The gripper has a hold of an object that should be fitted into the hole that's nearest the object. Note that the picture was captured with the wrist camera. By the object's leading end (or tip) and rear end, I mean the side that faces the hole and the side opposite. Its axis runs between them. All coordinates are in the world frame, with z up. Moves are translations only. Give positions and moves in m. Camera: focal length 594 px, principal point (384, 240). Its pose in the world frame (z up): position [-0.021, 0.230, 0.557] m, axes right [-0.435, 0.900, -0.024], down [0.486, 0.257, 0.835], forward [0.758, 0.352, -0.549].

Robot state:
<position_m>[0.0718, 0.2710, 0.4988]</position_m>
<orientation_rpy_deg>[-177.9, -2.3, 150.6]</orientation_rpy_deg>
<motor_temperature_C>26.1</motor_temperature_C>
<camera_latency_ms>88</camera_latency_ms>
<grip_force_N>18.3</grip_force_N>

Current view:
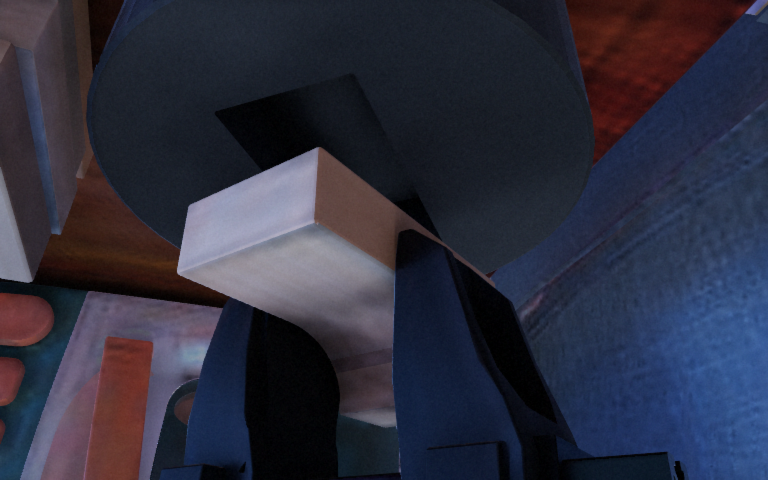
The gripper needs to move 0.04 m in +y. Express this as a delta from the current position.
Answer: [0.0000, 0.0400, 0.0000]
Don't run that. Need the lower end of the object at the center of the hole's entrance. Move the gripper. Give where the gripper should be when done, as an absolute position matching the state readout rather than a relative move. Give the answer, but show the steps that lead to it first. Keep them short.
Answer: Now at [0.0718, 0.2710, 0.4988]
Move by [0.0118, -0.0002, -0.0235]
x: 0.0718 + 0.0118 = 0.0836
y: 0.2710 - 0.0002 = 0.2708
z: 0.4988 - 0.0235 = 0.4753
So: [0.0836, 0.2708, 0.4753]
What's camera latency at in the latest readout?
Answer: 88 ms
